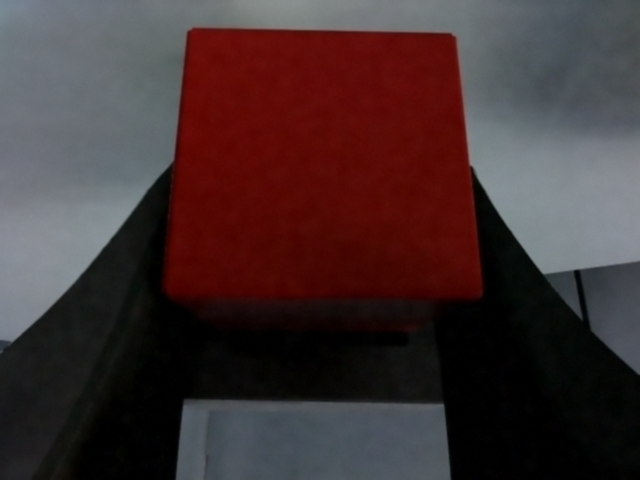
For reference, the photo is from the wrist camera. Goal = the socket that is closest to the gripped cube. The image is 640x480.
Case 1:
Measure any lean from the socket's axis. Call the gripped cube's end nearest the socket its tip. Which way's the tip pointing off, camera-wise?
Away from the camera.
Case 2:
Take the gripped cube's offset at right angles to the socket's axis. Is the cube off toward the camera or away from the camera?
away from the camera
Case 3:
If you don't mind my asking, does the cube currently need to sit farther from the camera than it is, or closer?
closer
